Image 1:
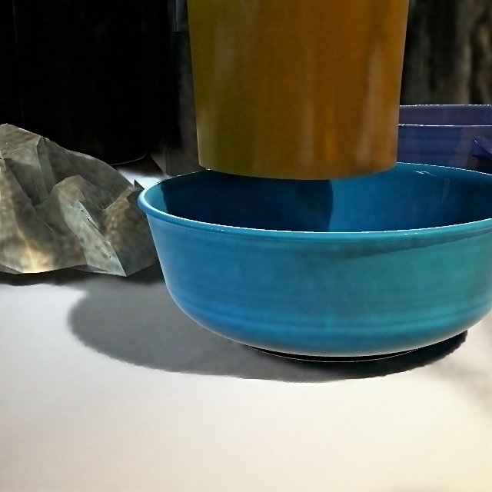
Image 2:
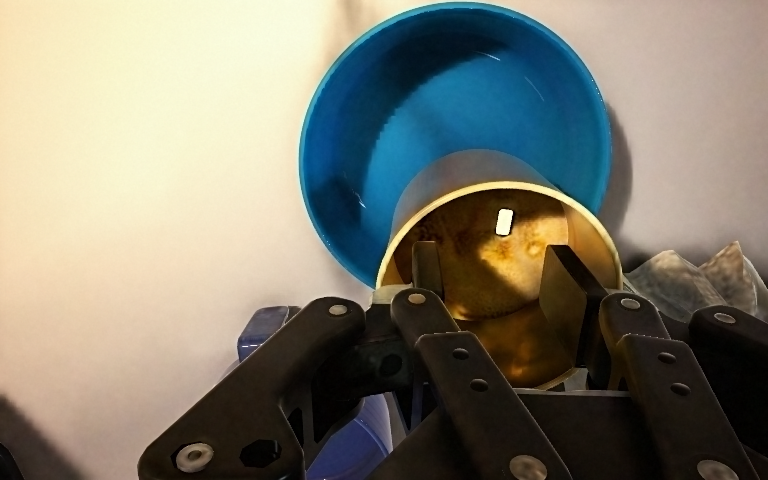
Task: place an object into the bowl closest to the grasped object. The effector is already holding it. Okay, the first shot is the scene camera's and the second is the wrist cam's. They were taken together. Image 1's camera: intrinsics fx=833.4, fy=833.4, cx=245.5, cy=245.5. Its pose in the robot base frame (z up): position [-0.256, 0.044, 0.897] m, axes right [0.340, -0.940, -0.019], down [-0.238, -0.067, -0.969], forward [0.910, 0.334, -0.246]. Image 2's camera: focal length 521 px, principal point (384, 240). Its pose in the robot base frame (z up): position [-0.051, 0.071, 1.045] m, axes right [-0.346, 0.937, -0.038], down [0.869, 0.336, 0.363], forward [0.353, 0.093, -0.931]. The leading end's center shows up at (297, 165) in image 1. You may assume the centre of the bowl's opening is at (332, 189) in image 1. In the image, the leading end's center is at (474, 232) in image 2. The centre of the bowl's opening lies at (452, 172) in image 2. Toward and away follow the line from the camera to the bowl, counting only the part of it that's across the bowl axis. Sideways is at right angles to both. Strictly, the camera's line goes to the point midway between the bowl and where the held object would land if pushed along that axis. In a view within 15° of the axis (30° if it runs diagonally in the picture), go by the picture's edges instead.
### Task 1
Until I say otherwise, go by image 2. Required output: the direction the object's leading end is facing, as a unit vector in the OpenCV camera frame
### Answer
[0.04, -0.39, 0.92]
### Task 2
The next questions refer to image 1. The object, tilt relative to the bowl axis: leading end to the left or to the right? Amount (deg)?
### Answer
0°
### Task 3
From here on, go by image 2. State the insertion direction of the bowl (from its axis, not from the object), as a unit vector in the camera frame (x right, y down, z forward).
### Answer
[0.04, -0.36, 0.93]
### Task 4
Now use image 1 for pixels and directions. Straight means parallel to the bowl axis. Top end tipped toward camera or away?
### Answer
away
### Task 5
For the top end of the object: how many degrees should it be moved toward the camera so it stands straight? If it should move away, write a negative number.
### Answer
+2°
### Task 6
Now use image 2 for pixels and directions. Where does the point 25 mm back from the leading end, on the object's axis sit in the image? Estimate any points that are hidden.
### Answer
(483, 259)
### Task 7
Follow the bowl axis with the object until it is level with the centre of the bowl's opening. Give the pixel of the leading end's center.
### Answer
(473, 228)
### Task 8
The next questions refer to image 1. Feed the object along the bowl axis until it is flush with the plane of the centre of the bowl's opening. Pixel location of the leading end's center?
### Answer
(297, 177)
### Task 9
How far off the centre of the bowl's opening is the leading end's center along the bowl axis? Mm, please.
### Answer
3.8 mm
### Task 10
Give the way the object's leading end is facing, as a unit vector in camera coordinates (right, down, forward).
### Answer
[0.01, 0.98, 0.22]
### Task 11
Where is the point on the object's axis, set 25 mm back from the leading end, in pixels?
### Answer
(297, 88)
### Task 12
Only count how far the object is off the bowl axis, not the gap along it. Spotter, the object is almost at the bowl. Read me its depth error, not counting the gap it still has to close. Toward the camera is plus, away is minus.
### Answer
-21.9 mm
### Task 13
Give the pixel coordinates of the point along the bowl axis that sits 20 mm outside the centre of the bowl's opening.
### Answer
(332, 123)
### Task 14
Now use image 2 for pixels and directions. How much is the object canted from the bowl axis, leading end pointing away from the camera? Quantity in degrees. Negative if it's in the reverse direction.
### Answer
-1
